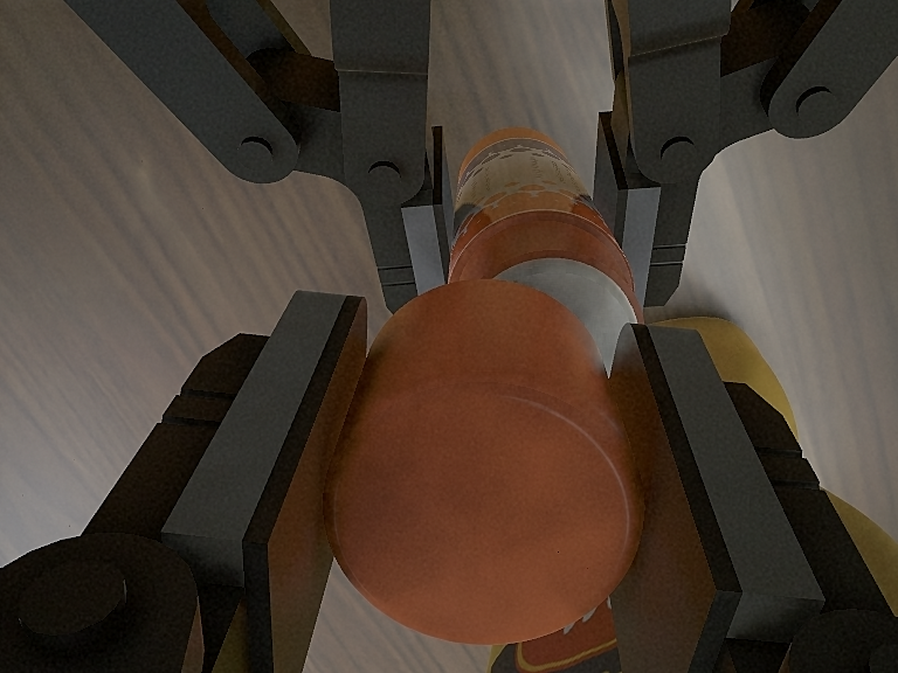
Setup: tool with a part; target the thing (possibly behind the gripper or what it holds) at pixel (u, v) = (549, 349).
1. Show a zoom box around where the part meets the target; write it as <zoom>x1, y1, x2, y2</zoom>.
<zoom>260, 70, 740, 550</zoom>
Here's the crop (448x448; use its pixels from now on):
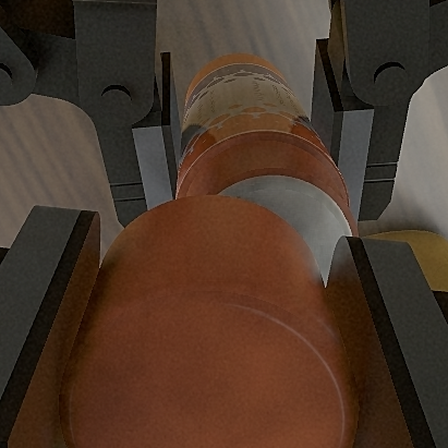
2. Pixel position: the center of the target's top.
(270, 260)
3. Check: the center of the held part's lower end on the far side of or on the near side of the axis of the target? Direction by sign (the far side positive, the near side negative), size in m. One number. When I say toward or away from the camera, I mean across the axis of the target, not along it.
-0.0011
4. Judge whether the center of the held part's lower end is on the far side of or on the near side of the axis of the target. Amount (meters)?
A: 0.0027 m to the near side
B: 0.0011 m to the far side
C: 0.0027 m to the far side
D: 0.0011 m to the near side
D
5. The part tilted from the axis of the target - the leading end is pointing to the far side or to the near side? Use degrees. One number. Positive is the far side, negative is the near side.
1.2
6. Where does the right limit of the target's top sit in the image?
(355, 252)
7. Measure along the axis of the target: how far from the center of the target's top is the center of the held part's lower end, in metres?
0.0127 m
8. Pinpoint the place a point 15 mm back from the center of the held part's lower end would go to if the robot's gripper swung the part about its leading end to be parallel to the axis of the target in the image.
(208, 371)
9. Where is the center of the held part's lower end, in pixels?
(208, 302)
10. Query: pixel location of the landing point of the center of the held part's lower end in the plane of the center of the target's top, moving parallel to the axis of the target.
(208, 259)
